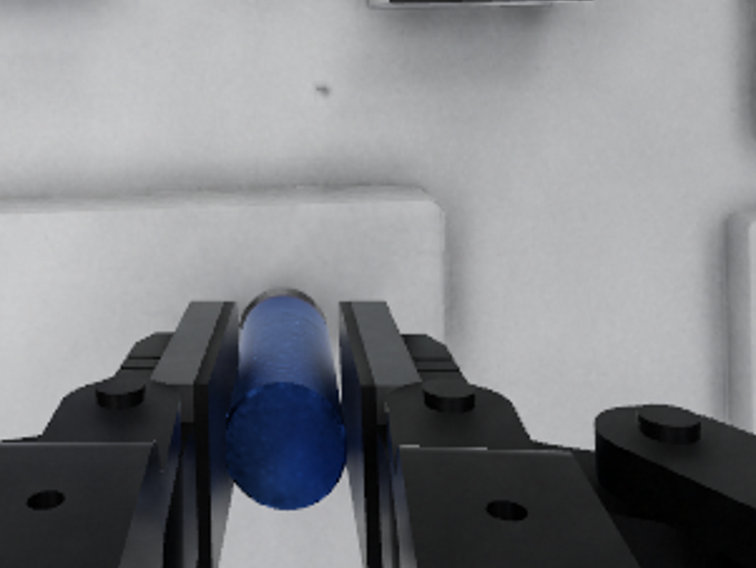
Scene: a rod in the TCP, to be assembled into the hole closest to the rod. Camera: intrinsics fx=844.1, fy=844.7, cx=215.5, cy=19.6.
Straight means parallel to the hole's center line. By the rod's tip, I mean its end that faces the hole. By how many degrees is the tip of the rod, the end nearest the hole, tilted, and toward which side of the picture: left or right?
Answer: 5° to the right
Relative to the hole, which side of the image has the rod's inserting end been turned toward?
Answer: Right
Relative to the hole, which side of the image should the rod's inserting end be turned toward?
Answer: Left
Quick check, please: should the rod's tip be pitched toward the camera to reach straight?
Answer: Yes
